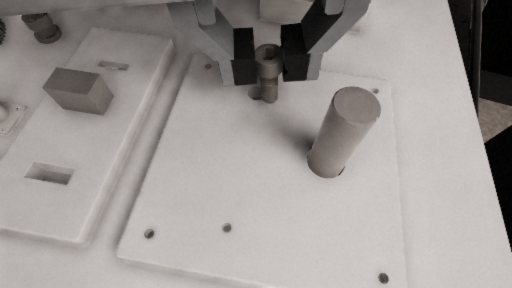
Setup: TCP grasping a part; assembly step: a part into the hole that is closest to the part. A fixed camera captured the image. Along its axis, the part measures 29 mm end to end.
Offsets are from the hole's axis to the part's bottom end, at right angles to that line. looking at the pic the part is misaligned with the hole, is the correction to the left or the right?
to the left

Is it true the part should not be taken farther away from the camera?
No

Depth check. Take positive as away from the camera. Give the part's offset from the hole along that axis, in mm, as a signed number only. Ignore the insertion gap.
-4.6

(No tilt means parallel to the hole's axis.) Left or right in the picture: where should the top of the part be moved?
Right

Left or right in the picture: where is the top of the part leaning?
Left
